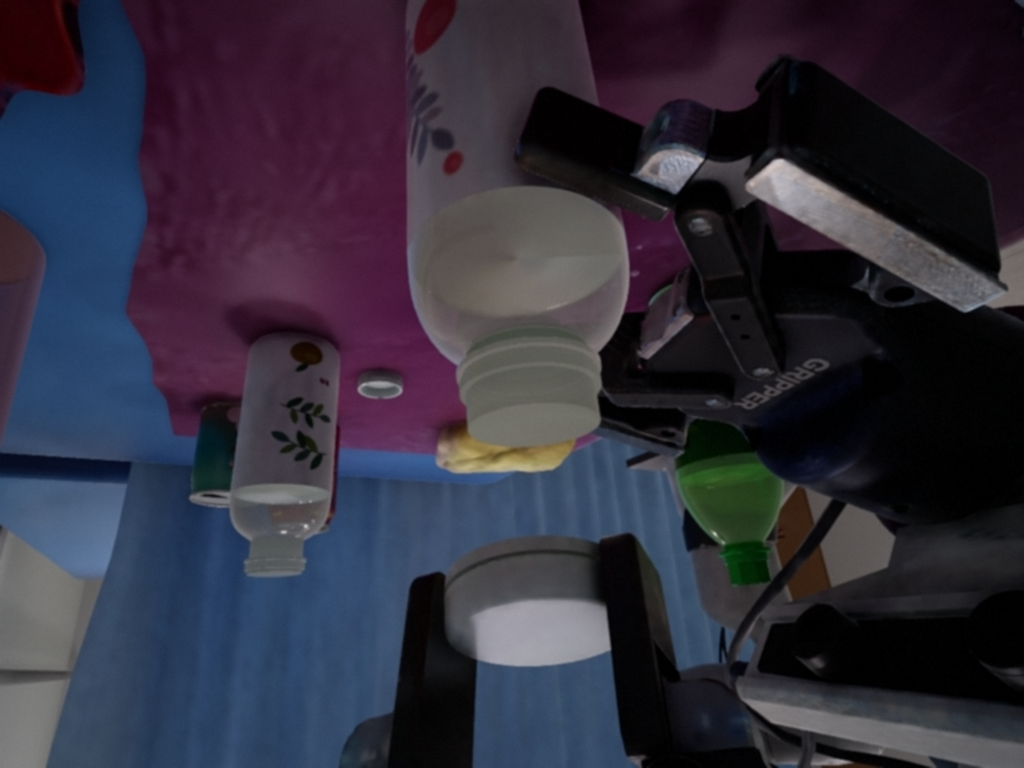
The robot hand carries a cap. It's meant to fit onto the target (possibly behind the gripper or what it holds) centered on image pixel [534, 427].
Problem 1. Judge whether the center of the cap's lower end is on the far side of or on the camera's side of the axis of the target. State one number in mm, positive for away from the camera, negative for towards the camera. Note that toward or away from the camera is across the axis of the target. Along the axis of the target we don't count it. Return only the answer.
-12.0
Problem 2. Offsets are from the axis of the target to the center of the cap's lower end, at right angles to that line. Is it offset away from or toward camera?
Toward
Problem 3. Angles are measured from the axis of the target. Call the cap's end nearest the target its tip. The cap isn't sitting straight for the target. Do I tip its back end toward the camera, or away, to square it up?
Away
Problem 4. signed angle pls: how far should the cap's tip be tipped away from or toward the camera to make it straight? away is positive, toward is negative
-20°
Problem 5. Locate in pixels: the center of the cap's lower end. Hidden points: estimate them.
(535, 579)
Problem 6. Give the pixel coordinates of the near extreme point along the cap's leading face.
(531, 535)
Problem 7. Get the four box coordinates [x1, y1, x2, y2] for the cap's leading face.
[445, 535, 626, 615]
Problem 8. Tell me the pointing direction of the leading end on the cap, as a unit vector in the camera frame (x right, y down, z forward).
[-0.04, -0.73, 0.69]
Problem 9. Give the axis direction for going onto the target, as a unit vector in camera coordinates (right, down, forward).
[-0.07, -0.92, 0.39]
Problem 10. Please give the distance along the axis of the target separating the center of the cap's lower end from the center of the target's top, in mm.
38.9
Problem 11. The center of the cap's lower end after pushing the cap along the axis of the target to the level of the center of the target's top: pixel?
(522, 412)
